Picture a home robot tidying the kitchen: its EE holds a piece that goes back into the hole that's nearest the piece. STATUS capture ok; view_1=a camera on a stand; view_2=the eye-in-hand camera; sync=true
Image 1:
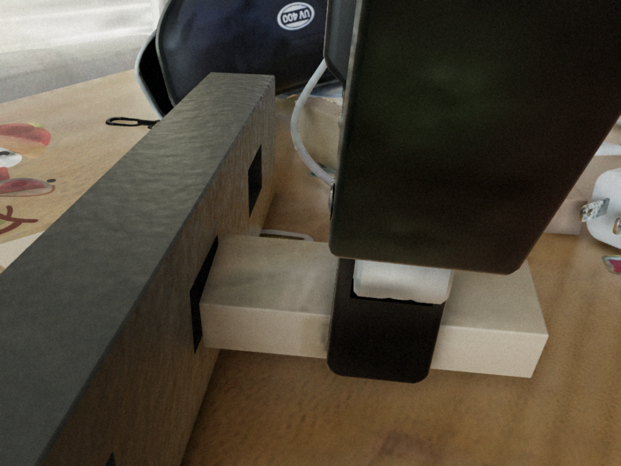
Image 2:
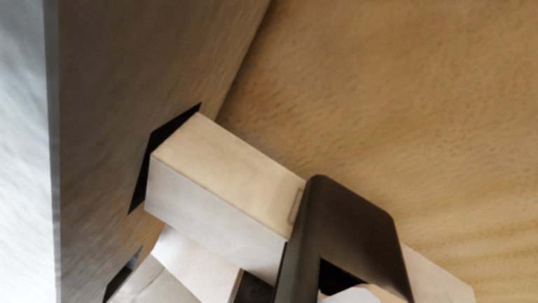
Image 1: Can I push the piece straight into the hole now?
No. Twist the piece 12 deg clockwise, as seen from its back end. Then push it straight in.
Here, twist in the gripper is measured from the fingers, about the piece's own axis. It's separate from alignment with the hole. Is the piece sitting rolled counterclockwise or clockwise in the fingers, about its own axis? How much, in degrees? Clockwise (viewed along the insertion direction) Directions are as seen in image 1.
counterclockwise, 10 deg
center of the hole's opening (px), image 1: (206, 291)
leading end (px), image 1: (212, 288)
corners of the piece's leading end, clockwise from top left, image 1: (221, 232), (224, 275), (203, 347), (198, 303)
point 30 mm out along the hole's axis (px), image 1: (332, 299)
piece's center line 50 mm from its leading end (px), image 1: (423, 307)
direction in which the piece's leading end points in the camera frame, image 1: [-1.00, -0.08, 0.05]
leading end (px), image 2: (168, 163)
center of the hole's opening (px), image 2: (164, 159)
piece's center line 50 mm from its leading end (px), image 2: (348, 275)
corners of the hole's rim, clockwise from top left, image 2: (151, 132), (202, 101), (172, 174), (126, 216)
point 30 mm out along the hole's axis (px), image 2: (273, 229)
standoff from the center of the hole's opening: 1.5 mm
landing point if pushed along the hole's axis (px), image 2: (162, 159)
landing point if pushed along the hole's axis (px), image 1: (206, 288)
